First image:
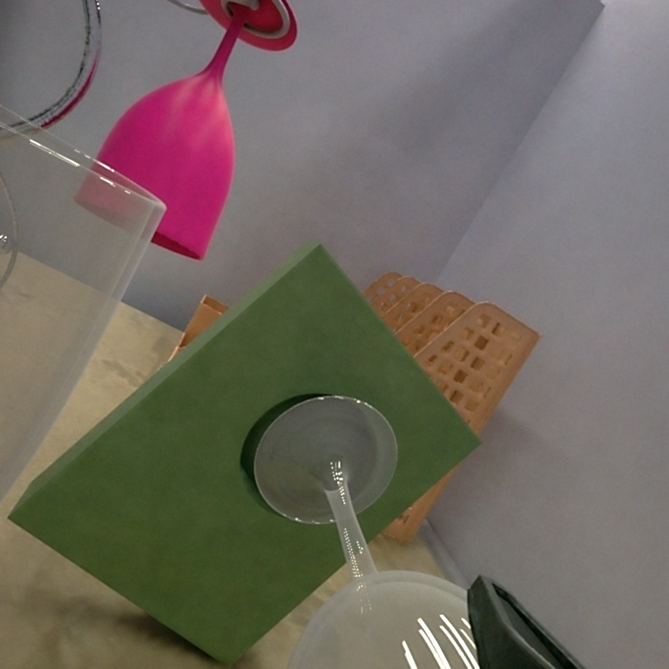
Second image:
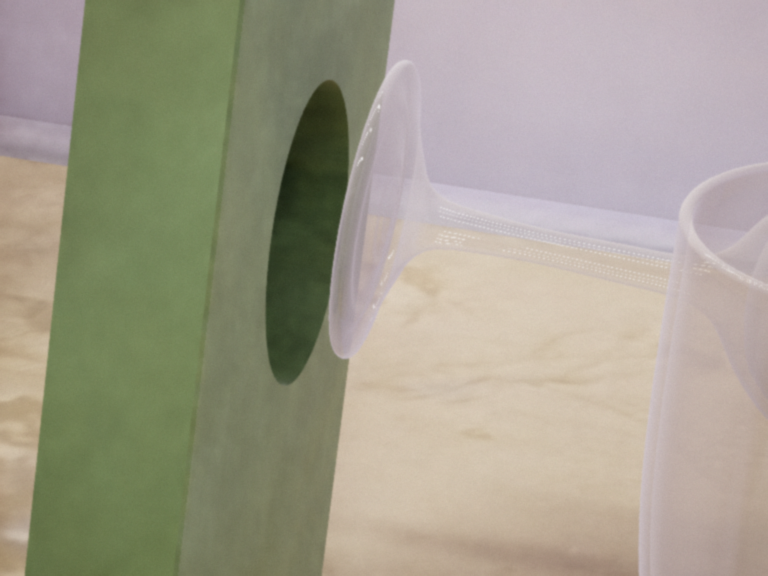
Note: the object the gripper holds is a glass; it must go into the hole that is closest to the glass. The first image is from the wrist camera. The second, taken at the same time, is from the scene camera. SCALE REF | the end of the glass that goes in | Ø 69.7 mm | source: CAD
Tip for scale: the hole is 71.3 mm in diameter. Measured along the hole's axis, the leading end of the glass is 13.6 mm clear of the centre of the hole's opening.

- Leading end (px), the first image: (327, 460)
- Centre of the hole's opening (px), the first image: (310, 458)
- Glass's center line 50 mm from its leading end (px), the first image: (350, 532)
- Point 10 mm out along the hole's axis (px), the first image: (314, 468)
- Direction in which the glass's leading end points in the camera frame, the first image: [-0.19, -0.31, 0.93]
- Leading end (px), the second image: (370, 208)
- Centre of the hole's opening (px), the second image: (309, 233)
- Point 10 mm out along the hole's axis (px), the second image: (351, 239)
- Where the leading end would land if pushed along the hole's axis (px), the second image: (312, 200)
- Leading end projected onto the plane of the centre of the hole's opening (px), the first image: (321, 447)
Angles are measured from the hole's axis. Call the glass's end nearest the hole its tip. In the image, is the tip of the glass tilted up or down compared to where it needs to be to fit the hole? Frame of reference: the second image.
up
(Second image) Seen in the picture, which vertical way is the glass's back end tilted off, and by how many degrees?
Down, 4°
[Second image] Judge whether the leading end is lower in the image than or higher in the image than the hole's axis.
Higher
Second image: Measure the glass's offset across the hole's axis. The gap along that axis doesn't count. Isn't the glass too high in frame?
Yes
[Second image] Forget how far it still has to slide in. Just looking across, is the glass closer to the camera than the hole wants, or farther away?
closer
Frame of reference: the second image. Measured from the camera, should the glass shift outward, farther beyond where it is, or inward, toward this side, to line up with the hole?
Outward
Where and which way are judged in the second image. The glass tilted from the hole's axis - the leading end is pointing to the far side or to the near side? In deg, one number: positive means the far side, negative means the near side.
-2
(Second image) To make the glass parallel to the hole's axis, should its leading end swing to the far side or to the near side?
Far side
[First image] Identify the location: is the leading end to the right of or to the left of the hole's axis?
Right
